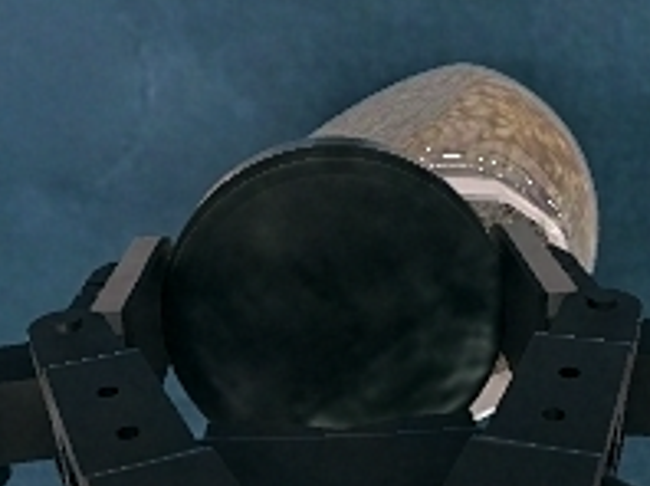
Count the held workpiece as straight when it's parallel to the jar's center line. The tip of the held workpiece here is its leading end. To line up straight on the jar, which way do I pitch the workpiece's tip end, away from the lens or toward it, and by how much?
Toward the lens, 6°
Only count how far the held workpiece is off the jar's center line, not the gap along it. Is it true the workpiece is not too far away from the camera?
Yes
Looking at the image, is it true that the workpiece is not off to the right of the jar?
Yes
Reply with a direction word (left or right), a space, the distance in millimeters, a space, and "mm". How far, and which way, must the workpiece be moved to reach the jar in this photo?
right 23 mm
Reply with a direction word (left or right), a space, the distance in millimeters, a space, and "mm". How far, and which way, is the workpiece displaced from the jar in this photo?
left 23 mm
